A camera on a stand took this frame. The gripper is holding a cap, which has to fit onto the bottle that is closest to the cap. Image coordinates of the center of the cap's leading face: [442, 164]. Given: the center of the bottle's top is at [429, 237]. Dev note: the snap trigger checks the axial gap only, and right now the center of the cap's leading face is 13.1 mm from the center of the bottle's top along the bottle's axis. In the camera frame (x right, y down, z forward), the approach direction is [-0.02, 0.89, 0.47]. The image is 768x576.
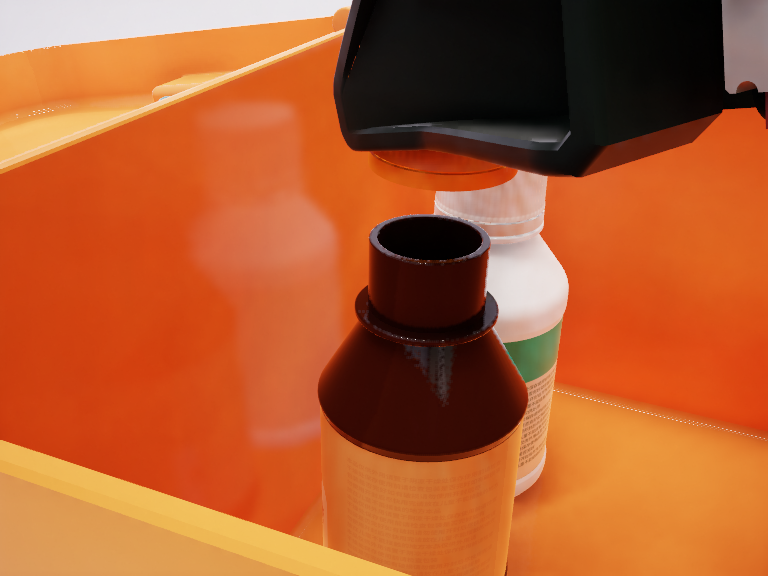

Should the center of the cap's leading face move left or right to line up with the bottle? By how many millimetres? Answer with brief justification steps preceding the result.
Bottom at [442, 164], bottle at [429, 237]
Gap along the axis ≈ 13.1 mm
Pushed straight on, it lands at [439, 226]
Its miss has a component of 9.0 px right
Scale that way ≈ 5.03 px/mm
Offset = 9.0 / 5.03 = 1.8 mm
So: Left, 1.8 mm

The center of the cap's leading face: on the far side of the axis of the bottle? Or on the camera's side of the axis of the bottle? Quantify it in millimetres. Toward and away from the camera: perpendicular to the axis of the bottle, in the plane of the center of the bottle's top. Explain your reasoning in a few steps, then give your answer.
Bottom at [442, 164], bottle at [429, 237]
Gap along the axis ≈ 13.1 mm
Pushed straight on, it lands at [439, 226]
Its miss has a component of 11.5 px away from the camera
Scale that way ≈ 2.02 px/mm
Offset = 11.5 / 2.02 = 5.7 mm
So: Far side, 5.7 mm

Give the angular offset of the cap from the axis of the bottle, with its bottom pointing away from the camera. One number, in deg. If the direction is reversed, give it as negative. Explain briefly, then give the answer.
If it were straight, the cap would be seen about 71° from end-on
It's seen about 70° from end-on
Its top leans 71 - 70 = 1° towards the camera, so its bottom points away from the camera
So: 1

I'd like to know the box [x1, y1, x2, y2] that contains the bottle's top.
[368, 213, 490, 264]

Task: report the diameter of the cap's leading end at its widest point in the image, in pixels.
150 px

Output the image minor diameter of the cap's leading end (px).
52 px

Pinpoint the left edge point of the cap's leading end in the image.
[368, 160]

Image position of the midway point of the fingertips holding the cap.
[411, 44]

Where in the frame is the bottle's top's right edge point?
[491, 240]
